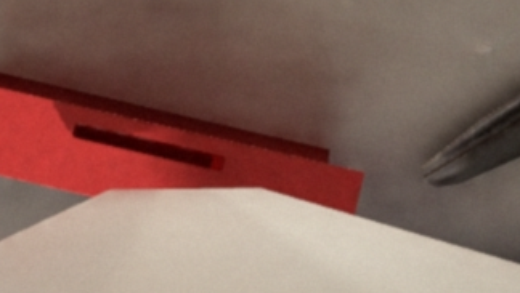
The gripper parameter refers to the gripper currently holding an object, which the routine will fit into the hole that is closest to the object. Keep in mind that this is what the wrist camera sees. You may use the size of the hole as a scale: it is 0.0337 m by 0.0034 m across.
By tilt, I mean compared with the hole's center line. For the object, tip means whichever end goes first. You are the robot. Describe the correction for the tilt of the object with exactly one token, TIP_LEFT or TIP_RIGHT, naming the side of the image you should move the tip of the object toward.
TIP_LEFT

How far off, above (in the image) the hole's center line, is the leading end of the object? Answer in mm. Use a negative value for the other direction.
-10.1

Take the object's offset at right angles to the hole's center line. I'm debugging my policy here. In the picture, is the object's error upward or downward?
Downward

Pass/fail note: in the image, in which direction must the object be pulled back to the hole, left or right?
Left

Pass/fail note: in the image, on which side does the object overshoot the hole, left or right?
Right

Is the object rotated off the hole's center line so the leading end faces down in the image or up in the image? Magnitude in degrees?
0°

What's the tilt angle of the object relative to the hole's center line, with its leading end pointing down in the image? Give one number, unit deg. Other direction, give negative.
0

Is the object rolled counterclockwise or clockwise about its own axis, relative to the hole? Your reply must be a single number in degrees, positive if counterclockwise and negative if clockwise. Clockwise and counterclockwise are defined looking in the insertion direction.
14
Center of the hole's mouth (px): x=148, y=146
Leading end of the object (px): x=185, y=195
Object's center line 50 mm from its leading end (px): x=188, y=200
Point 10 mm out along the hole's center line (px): x=151, y=146

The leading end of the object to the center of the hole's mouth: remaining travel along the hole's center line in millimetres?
Can't tell exactly from nearly end-on: roughly 0 to 18 mm. A side view would settle it.
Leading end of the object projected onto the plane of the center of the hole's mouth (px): x=181, y=193
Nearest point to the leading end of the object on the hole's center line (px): x=151, y=146
